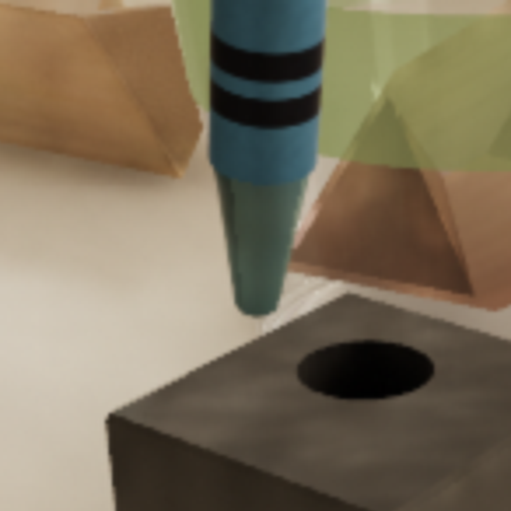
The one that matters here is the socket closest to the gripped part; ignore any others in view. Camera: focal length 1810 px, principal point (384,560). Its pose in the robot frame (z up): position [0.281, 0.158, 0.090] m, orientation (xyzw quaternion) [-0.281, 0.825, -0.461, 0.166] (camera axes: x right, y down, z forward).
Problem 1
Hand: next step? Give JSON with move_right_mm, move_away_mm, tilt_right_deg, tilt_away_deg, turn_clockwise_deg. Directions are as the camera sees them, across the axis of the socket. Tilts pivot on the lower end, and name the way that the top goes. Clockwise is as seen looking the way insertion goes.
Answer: {"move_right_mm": 8.3, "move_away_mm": 4.4, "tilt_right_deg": -5, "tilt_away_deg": 10, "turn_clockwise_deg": 0}

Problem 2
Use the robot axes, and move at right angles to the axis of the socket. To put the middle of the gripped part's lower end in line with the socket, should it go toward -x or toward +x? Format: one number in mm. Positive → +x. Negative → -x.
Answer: -3.4

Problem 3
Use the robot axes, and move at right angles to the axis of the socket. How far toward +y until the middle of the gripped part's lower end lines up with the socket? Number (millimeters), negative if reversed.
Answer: -8.8

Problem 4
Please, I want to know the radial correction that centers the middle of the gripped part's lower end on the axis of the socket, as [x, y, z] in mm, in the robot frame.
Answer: [-3.4, -8.8, 0.0]

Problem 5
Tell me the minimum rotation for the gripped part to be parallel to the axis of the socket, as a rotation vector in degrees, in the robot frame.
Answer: [4, 10, 0]

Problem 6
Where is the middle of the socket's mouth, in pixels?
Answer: (365,369)

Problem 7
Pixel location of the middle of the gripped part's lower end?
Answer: (256,308)

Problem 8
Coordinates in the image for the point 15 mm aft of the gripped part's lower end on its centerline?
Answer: (263,129)

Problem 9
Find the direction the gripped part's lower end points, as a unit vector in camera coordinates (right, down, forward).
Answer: [-0.08, 0.76, 0.65]

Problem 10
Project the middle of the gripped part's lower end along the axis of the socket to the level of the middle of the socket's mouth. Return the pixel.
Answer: (261,397)

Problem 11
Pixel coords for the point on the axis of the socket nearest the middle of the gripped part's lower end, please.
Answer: (363,282)
